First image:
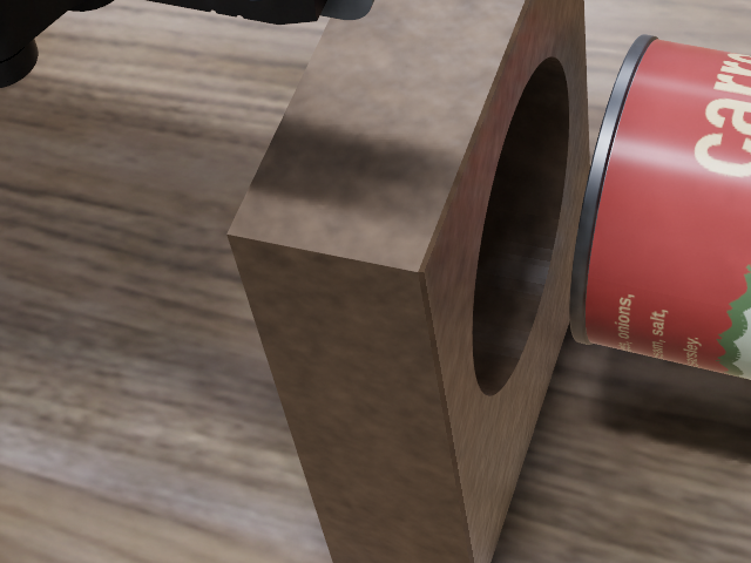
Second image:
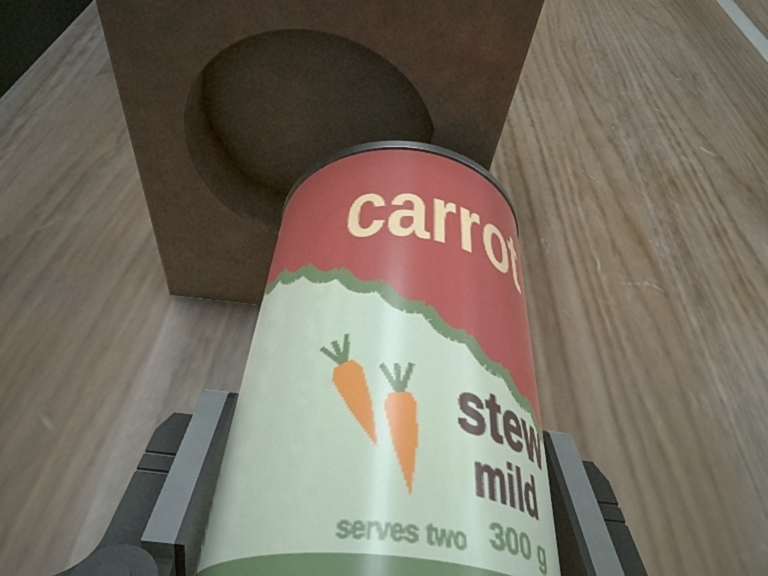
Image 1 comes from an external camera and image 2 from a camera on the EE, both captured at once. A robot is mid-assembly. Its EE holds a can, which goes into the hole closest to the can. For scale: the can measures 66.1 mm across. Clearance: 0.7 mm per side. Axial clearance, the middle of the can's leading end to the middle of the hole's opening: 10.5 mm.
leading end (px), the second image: [398, 237]
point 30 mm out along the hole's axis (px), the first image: [675, 256]
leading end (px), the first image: [611, 189]
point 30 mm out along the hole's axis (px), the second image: [295, 229]
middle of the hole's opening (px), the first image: [524, 227]
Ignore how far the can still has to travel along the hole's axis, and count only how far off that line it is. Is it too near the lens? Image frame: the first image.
No
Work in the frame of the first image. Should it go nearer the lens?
Yes
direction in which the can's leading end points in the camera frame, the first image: [-0.94, -0.22, 0.27]
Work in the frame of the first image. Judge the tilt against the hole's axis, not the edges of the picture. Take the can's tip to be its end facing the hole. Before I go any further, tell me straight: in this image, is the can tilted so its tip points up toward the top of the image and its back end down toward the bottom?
Yes
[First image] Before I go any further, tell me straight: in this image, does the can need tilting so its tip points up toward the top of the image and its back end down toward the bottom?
No
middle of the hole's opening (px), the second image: [311, 153]
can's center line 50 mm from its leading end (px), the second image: [389, 393]
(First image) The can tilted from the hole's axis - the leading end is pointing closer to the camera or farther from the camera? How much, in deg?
closer, 1 degree
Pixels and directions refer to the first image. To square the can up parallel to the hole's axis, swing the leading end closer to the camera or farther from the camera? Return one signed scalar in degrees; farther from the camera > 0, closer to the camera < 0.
1
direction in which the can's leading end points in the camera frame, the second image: [0.06, -0.77, 0.64]
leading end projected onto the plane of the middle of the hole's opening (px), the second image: [399, 212]
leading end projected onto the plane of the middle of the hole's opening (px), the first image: [562, 180]
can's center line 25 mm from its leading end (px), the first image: [729, 213]
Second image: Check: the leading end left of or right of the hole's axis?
right
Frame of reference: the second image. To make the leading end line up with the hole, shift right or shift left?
left
